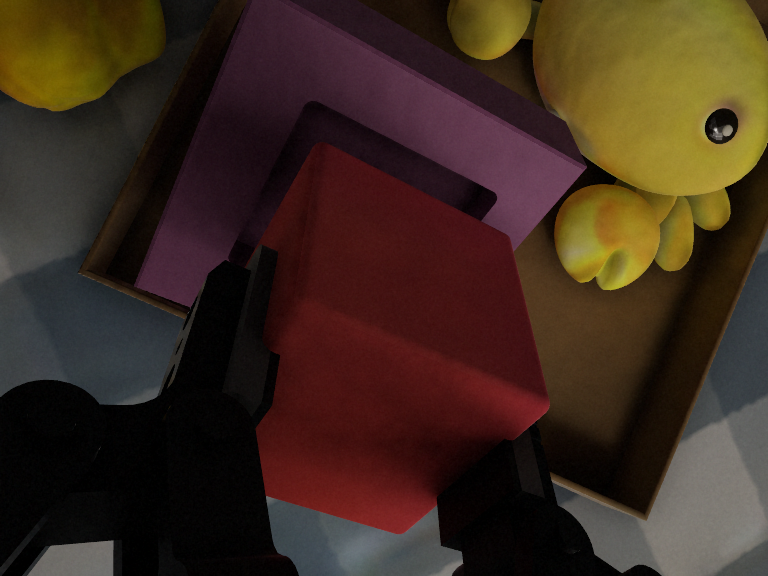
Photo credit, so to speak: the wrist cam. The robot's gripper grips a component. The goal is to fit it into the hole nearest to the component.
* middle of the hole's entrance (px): [357, 229]
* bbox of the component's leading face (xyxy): [227, 134, 512, 362]
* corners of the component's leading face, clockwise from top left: [318, 134], [512, 233], [398, 362], [227, 295]
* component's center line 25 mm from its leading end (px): [362, 341]
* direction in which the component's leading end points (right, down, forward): [-0.01, -0.65, 0.76]
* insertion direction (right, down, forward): [0.00, -0.65, 0.76]
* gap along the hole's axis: 12.3 mm
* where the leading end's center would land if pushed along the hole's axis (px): [365, 235]
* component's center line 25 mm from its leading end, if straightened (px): [361, 340]
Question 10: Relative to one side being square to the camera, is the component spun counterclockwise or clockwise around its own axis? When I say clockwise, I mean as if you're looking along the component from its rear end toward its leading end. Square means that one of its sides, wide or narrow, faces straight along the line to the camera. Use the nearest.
clockwise
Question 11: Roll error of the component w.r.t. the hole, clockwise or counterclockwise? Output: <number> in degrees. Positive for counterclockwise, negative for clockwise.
-1.1
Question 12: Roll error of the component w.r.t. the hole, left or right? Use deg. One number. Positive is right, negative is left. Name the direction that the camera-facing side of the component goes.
1.1
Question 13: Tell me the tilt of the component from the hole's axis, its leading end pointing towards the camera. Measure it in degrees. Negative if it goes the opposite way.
0.2
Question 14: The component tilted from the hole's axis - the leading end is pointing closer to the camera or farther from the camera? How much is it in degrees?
0.2 degrees closer
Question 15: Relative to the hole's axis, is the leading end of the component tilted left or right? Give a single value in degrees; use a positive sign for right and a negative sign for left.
-0.6
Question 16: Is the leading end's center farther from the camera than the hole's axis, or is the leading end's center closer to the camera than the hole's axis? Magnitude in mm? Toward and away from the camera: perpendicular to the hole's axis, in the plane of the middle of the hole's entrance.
1.5 mm farther
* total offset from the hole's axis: 2.7 mm
